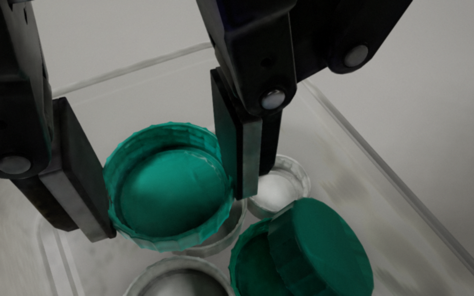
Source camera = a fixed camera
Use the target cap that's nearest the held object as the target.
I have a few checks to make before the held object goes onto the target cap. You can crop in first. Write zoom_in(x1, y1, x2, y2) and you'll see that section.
zoom_in(20, 36, 280, 296)
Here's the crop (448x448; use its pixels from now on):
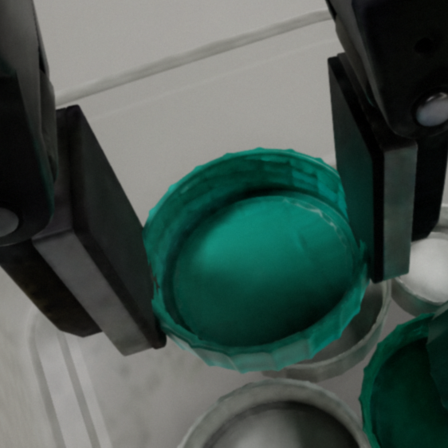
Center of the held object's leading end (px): [264, 272]
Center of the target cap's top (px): [304, 281]
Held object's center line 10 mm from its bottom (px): [256, 244]
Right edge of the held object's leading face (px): [369, 254]
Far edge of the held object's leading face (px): [255, 188]
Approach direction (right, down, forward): [-0.06, 0.57, 0.82]
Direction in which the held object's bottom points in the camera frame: [0.00, 0.58, 0.81]
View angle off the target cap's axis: 27 degrees
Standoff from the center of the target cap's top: 20.6 mm
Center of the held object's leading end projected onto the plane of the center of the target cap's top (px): [273, 316]
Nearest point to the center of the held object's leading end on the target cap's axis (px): [300, 234]
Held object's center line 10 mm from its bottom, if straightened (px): [259, 245]
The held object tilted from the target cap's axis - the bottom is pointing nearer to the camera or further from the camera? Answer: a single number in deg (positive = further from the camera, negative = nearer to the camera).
-2
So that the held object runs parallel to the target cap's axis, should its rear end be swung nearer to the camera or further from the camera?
Nearer
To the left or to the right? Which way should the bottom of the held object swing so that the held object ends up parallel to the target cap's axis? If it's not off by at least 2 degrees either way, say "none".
Left
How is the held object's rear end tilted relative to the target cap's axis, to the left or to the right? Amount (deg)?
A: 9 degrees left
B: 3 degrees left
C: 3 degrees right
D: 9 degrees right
B
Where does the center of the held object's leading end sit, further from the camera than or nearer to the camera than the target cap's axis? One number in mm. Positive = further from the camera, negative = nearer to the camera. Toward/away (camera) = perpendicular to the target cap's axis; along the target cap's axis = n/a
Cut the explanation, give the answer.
-7.1
